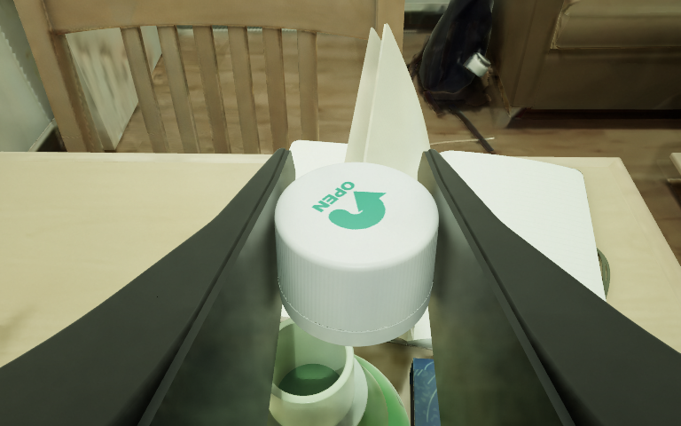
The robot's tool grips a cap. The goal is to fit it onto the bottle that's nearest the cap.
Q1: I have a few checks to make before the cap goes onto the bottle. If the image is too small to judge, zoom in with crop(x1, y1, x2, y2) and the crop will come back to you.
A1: crop(220, 56, 590, 426)
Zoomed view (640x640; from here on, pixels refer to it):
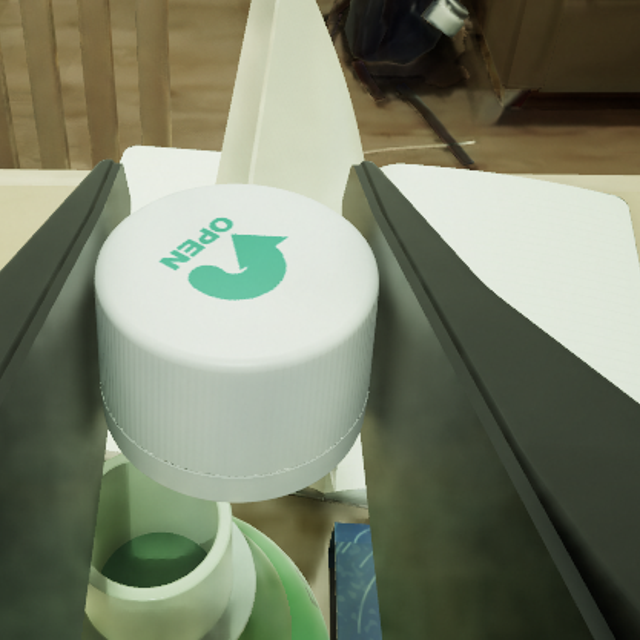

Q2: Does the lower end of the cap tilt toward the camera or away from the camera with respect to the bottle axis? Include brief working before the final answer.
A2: If it were straight, the cap would be seen about 36° from end-on
It's seen about 41° from end-on
Its top leans 41 - 36 = 5° away from the camera, so its lower end points toward the camera
Answer: Toward

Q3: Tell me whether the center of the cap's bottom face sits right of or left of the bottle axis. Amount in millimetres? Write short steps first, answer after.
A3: Lower end at (233, 393), bottle at (148, 518)
Gap along the axis ≈ 34.2 mm
Pushed straight on, it lands at (233, 532)
Its miss has a component of 84.3 px right
Scale that way ≈ 6.74 px/mm
Offset = 84.3 / 6.74 = 12.5 mm
Answer: Right, 12.5 mm

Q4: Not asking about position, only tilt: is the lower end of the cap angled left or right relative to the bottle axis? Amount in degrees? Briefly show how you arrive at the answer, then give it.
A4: Lower end at (233, 393)
20 mm back along its center line: (236, 265)
If it were straight, that would be at (233, 276)
The difference has a component of 3.9 px right
At about 9.65 px/mm, that's 3.9 / 9.65 = 0.4 mm
Its top leans asin(0.4 / 20) = 1° that way, so its lower end points left
Answer: Left, 1 degree

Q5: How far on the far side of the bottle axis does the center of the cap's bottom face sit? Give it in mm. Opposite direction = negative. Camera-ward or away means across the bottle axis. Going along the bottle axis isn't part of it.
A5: -3.3

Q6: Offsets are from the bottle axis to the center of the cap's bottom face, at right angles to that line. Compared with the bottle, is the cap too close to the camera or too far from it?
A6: Too close
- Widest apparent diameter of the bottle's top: 170 px
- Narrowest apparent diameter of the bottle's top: 152 px
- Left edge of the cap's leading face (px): (103, 401)
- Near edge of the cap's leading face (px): (248, 503)
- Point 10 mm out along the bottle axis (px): (143, 483)
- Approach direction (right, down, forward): [0.02, 0.70, 0.71]
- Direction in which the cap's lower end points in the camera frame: [0.01, 0.76, 0.65]
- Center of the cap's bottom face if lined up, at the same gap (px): (128, 378)
